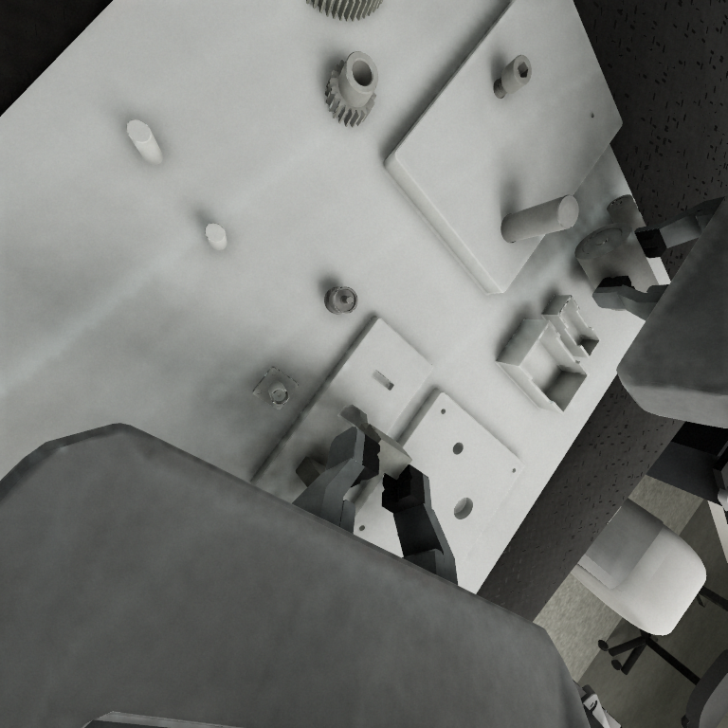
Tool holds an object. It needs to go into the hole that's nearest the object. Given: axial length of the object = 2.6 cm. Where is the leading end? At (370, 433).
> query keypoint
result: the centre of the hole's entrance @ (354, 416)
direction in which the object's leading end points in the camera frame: [-0.31, -0.25, 0.92]
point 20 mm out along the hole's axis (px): (368, 429)
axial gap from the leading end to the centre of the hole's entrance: 15 mm
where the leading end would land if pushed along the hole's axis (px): (360, 423)
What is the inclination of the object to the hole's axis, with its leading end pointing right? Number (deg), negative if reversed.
4
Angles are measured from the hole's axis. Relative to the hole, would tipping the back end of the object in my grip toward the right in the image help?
Yes
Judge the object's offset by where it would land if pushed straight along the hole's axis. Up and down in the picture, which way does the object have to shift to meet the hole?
Up
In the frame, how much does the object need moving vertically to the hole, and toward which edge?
5 mm, toward the top edge
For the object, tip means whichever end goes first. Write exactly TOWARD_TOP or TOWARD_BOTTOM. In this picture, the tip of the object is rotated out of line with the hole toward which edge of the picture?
TOWARD_TOP
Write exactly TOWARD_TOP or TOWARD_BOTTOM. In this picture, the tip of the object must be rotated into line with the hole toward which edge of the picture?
TOWARD_BOTTOM
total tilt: 6°
